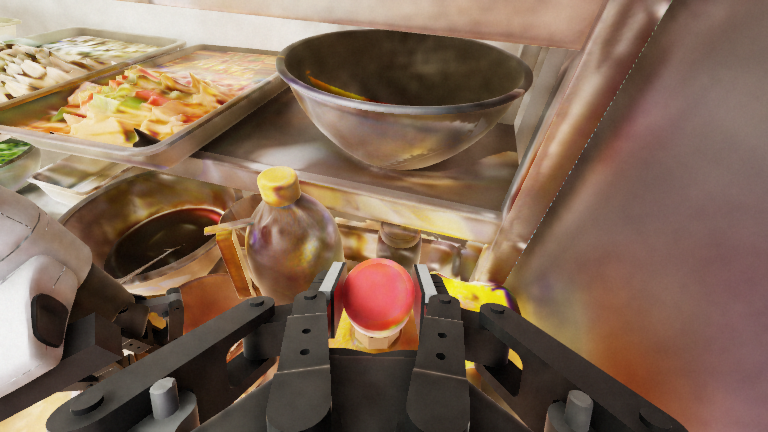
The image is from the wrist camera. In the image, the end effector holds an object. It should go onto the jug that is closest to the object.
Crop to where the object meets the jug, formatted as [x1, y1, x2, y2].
[310, 240, 450, 380]
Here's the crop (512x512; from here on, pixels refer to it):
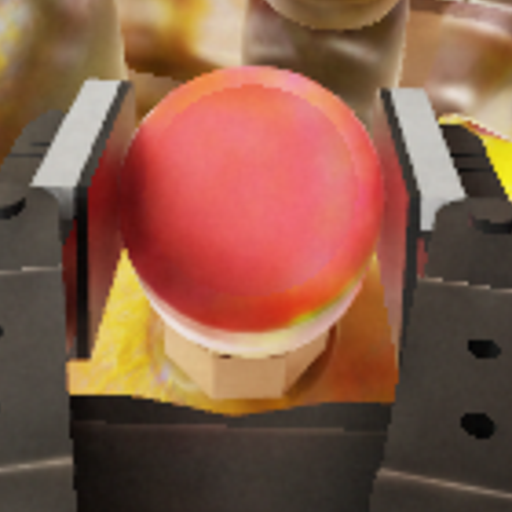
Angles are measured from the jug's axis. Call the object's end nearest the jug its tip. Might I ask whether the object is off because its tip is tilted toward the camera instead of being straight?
No
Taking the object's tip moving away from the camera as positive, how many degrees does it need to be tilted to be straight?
-15°
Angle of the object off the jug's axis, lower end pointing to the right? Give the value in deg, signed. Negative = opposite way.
0
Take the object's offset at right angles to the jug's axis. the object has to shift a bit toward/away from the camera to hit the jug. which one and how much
away, 5.3 mm
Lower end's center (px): [251, 228]
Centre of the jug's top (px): [247, 273]
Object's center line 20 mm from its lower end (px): [252, 190]
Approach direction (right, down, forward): [-0.04, 0.72, 0.70]
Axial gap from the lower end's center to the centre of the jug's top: 24.5 mm
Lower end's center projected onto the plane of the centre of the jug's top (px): [247, 304]
